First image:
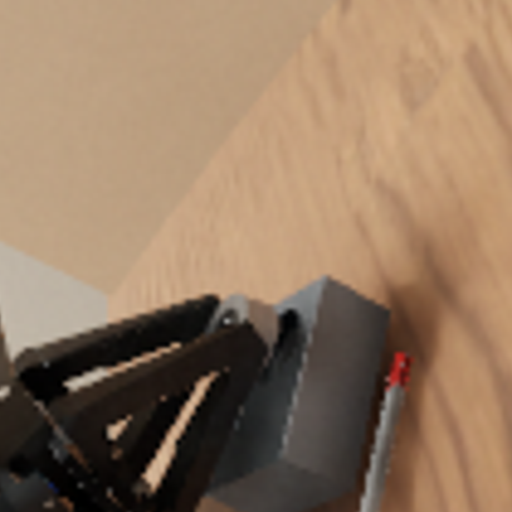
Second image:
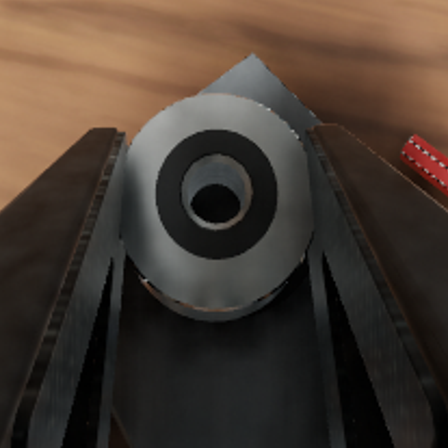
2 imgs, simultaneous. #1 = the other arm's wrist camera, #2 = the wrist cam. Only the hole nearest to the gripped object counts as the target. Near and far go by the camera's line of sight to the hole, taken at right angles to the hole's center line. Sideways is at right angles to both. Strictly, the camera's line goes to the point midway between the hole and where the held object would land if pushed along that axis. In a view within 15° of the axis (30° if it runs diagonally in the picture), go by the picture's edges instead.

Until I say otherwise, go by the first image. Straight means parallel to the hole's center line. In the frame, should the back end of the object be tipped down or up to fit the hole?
up

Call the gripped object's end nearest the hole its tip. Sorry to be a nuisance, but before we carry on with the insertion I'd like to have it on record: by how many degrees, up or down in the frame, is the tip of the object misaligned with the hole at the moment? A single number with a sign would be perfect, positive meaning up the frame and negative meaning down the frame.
+6°

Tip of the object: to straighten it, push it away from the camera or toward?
Toward

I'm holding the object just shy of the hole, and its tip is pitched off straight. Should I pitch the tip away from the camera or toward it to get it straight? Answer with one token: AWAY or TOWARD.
TOWARD

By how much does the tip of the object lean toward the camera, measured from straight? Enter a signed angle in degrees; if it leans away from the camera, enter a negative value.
-5°

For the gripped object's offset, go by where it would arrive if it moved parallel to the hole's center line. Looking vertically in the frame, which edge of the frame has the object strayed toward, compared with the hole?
The bottom edge

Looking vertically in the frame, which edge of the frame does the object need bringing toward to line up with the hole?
The top edge

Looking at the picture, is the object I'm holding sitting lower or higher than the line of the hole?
lower

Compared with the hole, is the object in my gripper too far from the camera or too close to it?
It's too far from the camera.

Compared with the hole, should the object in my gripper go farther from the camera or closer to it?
It should go closer to the camera.
